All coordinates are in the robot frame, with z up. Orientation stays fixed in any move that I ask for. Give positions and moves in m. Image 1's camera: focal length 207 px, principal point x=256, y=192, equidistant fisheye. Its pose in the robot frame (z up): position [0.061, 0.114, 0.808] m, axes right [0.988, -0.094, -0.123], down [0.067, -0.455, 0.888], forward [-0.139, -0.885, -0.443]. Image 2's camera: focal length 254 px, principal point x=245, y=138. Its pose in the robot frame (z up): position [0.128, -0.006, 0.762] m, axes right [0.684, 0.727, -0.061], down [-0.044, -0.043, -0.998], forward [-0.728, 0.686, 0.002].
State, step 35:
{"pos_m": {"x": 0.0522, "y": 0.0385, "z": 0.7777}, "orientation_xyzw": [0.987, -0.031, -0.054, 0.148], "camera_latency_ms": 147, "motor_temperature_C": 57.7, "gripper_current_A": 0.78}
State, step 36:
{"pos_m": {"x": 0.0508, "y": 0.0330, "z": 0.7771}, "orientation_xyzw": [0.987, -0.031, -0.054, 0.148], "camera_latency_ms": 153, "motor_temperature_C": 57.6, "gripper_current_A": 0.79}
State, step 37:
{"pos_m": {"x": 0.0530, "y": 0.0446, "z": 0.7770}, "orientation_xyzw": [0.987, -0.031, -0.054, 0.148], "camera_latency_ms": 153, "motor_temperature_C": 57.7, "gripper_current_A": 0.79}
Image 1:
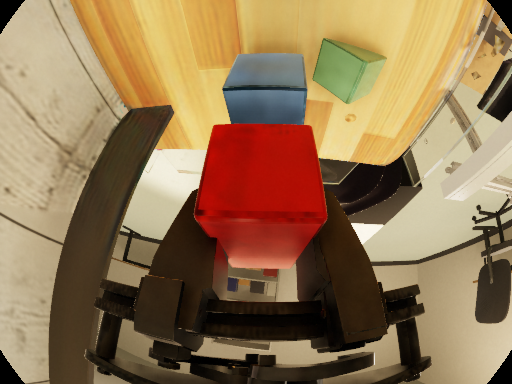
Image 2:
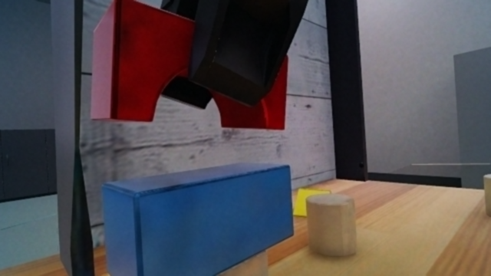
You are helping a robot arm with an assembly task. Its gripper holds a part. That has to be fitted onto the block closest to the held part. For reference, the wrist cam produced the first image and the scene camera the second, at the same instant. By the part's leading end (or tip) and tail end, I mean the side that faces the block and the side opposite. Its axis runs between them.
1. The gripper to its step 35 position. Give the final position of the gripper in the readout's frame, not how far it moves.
{"x": 0.0522, "y": 0.0385, "z": 0.7777}
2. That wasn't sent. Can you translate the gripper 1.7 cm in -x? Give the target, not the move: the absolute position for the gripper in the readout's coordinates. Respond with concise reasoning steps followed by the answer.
Now at {"x": 0.0530, "y": 0.0446, "z": 0.7770}
Move by {"x": -0.0170, "y": 0.0000, "z": 0.0000}
x: 0.0530 - 0.0170 = 0.0360
y: 0.0446 + 0.0000 = 0.0446
z: 0.7770 + 0.0000 = 0.7770
So: {"x": 0.0360, "y": 0.0446, "z": 0.7770}
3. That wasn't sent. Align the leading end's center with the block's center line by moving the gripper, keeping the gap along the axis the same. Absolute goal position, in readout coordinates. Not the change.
{"x": 0.0536, "y": 0.0471, "z": 0.7770}
